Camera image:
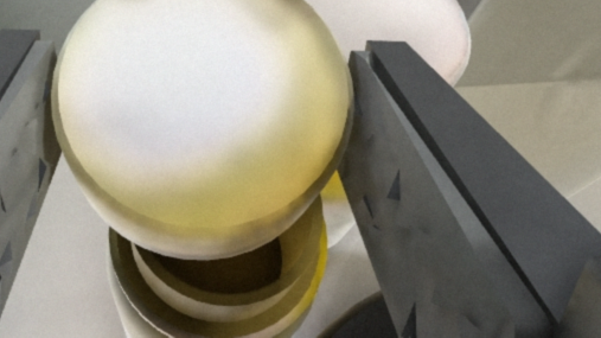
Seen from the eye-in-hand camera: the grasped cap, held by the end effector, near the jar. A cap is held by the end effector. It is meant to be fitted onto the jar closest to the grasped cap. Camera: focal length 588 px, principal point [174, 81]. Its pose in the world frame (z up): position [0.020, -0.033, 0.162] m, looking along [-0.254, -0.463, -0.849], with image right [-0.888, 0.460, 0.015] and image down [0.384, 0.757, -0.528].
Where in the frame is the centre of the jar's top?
[224, 203]
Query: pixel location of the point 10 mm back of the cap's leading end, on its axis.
[201, 97]
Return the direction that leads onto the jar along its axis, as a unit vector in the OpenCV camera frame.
[-0.01, 0.53, 0.85]
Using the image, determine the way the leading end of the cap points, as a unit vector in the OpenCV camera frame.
[0.00, 0.40, 0.92]
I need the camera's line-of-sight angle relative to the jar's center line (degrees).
21
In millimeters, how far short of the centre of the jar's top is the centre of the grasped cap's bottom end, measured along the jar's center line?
10 mm
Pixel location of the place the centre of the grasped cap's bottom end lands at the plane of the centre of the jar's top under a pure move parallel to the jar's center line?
[194, 162]
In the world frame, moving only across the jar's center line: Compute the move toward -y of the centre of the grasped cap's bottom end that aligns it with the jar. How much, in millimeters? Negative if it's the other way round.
-7
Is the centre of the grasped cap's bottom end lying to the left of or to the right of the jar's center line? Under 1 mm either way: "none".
left
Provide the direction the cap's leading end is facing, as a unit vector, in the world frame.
[-0.08, -0.12, -0.99]
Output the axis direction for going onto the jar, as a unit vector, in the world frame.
[0.00, 0.00, -1.00]
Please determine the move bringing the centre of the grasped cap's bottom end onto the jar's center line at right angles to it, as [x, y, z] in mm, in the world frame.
[-0.8, 7.0, 0.0]
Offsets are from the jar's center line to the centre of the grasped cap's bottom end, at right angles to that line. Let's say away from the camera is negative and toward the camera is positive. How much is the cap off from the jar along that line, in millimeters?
-5 mm
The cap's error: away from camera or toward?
Away from the camera.
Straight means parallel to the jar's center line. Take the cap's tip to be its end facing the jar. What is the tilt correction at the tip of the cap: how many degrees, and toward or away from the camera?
8° toward the camera
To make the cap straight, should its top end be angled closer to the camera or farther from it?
It should be angled farther from the camera.
